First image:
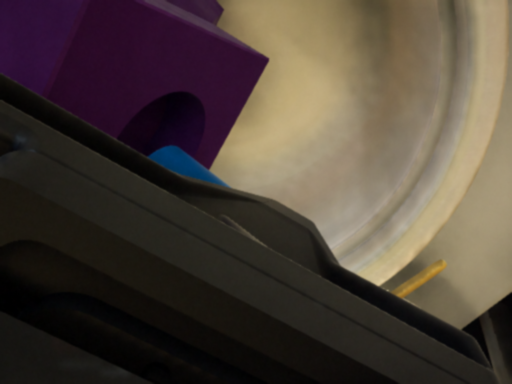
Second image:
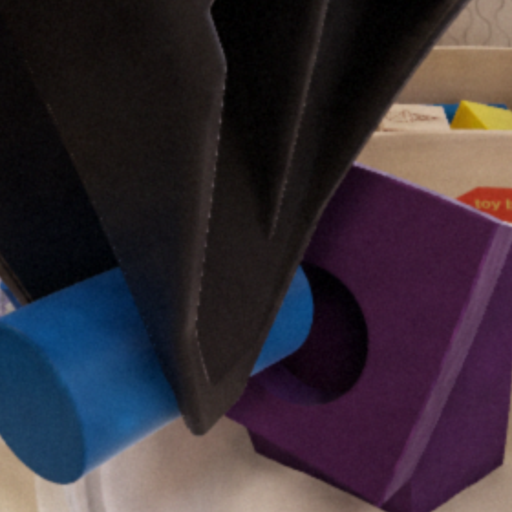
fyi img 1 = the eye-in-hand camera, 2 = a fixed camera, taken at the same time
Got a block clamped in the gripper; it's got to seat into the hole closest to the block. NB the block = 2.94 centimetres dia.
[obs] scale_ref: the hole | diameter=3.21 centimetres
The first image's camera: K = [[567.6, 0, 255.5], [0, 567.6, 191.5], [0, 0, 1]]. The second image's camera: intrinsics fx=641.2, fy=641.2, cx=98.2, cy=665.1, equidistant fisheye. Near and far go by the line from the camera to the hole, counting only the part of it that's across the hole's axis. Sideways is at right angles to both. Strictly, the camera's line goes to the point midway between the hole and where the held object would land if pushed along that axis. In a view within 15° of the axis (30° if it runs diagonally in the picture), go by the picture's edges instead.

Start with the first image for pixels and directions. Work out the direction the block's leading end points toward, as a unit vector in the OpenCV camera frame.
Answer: [-0.79, -0.60, 0.17]

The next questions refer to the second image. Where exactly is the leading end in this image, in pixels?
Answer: [254, 293]

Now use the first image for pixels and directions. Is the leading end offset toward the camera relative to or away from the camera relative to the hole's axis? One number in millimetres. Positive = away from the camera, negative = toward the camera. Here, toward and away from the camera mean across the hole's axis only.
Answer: -2.2

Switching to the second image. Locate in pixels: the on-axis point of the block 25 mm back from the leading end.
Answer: [171, 330]

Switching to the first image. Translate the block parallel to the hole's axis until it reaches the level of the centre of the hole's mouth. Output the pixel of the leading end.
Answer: [123, 184]

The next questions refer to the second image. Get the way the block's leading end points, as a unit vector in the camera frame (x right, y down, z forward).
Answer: [0.74, -0.60, 0.31]

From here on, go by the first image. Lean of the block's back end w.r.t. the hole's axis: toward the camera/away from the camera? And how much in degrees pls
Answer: 13° away

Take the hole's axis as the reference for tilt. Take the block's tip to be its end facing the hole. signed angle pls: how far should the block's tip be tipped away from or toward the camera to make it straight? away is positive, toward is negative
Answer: +13°

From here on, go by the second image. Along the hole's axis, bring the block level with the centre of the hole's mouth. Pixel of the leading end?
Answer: [266, 291]

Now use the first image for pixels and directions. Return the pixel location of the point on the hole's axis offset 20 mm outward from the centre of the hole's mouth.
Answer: [217, 197]

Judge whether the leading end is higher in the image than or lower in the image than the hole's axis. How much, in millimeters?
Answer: 11.2 mm lower

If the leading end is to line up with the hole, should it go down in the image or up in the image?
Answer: Up

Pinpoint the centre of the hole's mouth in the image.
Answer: [158, 151]

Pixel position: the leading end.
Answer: [138, 196]

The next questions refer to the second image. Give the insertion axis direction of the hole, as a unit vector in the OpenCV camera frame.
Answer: [0.68, -0.52, 0.51]

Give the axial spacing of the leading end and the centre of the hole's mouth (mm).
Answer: 5.0

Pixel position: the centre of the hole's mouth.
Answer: [297, 334]

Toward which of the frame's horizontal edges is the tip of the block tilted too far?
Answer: Toward the top edge

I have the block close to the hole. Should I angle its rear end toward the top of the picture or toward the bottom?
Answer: Top
